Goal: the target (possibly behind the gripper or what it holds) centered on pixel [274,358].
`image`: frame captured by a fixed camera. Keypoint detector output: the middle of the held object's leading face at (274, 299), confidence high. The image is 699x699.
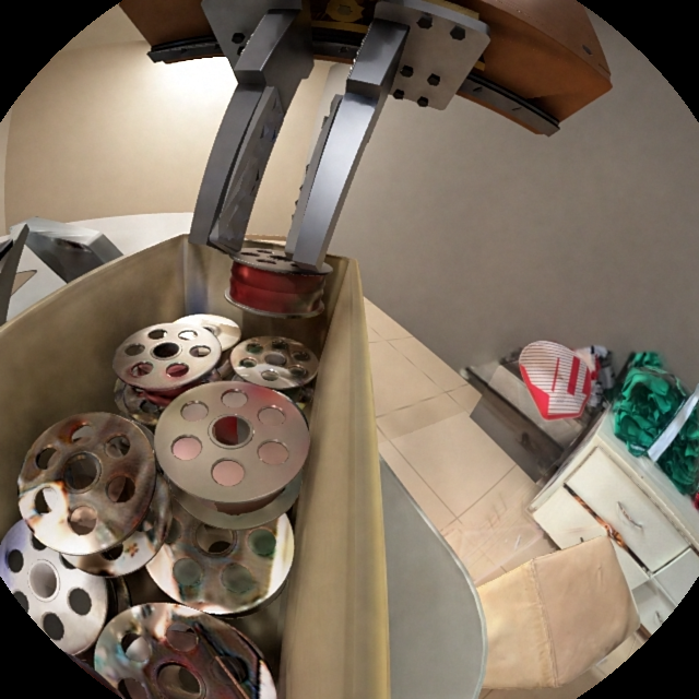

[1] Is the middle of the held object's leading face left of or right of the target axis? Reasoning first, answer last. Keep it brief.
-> Lower end at (274, 299), target at (274, 358)
Gap along the axis ≈ 17.6 mm
Pushed straight on, it lands at (268, 355)
Its miss has a component of 6.3 px left
Scale that way ≈ 3.43 px/mm
Offset = 6.3 / 3.43 = 1.8 mm
Answer: left
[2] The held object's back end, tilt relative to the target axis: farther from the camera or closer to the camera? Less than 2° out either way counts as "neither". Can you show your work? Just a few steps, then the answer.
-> If it were straight, the held object would be seen about 67° from end-on
It's seen about 72° from end-on
Its back end leans 72 - 67 = 5° farther from the camera, so its lower end points closer to the camera
Answer: farther
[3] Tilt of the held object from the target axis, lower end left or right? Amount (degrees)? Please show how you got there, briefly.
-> Lower end at (274, 299)
10 mm back along its center line: (280, 262)
If it were straight, that would be at (278, 262)
The difference has a component of 1.6 px right
At about 3.99 px/mm, that's 1.6 / 3.99 = 0.4 mm
Its back end leans asin(0.4 / 10) = 2° that way, so its lower end points left
Answer: 2° left
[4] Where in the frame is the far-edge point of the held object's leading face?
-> (276, 286)
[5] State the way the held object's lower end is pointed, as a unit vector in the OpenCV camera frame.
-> [-0.24, 0.88, 0.42]
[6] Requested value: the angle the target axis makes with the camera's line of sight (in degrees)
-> 55
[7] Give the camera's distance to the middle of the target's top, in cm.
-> 8.3 cm
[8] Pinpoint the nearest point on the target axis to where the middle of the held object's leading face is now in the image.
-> (281, 302)
